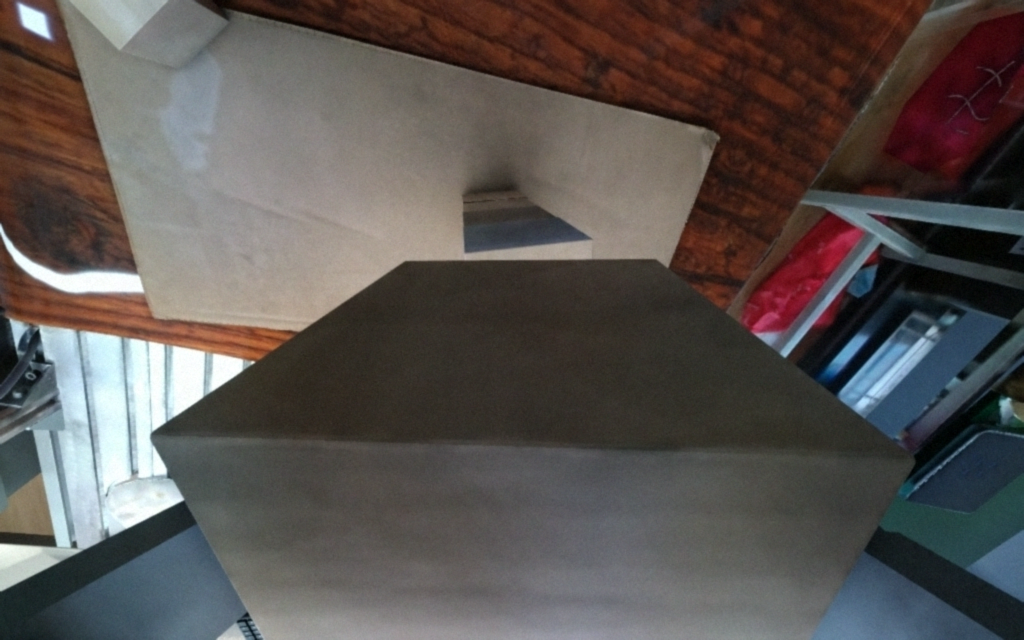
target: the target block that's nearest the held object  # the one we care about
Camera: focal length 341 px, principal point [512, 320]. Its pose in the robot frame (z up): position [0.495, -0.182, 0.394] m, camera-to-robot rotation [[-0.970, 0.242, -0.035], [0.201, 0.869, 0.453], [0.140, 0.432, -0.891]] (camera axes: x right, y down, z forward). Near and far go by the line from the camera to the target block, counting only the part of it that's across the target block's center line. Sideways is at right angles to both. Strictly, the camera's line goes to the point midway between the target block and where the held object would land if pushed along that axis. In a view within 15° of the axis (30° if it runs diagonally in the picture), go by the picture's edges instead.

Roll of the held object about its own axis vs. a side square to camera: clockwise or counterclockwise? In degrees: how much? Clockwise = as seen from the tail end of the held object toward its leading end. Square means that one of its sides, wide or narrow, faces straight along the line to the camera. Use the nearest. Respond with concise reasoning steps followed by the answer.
Across its leading end, its midline runs from [420, 368] to [640, 372]
Square to the camera, that would run from [419, 364] to [639, 376]
So it's rolled about 2° counterclockwise
=> Counterclockwise, 2°
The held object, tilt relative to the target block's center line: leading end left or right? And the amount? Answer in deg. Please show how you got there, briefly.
Leading end at [527, 370]
50 mm back along its center line: [518, 568]
If it were straight, that would be at [593, 574]
The difference has a component of 64.6 px left
At about 7.3 px/mm, that's 64.6 / 7.3 = 8.8 mm
Its tail end leans asin(8.8 / 50) = 10° that way, so its leading end points right
=> Right, 10°
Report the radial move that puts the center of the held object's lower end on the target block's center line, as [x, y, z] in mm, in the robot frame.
[-12.6, 17.1, 0.0]
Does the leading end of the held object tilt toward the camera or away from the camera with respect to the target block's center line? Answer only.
Away
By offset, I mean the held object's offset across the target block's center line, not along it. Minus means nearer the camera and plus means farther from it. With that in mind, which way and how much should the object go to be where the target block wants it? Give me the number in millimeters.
+18.9 mm
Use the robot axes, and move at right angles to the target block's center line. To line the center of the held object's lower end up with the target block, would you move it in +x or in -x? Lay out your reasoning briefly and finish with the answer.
Move right ≈ 9.6 mm, along [-0.99, -0.16, 0.00]
Move away from the camera ≈ 18.9 mm, along [-0.16, 0.99, 0.00]
x: 9.6 × -0.99 + 18.9 × -0.16 = -12.5 mm
=> -x
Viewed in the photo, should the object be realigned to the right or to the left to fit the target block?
Right
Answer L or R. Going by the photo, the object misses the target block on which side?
L
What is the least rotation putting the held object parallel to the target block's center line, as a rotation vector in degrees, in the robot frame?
[-5, -11, 0]
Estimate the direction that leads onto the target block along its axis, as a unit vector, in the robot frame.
[0.00, 0.00, -1.00]
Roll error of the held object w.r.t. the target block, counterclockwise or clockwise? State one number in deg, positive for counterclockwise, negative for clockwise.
-3
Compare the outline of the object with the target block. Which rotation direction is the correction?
Counterclockwise
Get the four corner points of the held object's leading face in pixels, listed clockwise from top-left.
[404, 259], [657, 258], [627, 459], [432, 452]
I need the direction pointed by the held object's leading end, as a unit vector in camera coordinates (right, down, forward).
[0.07, -0.40, 0.92]
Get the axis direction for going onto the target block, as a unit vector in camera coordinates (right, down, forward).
[-0.14, -0.43, 0.89]
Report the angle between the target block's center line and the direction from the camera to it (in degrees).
27°
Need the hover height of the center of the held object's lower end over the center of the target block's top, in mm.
71.3 mm
